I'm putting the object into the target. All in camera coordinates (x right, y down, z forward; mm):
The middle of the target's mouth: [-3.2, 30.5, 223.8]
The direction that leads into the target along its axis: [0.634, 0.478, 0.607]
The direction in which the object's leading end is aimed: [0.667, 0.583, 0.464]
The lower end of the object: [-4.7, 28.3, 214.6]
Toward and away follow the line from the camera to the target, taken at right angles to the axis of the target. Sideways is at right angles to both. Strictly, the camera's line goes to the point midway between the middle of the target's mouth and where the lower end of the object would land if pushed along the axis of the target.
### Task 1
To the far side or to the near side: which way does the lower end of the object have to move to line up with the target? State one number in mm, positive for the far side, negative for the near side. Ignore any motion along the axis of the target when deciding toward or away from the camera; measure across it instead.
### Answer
+5.8

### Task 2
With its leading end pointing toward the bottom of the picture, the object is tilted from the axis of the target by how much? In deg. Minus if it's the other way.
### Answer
+5

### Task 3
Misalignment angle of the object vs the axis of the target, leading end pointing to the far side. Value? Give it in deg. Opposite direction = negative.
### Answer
-9
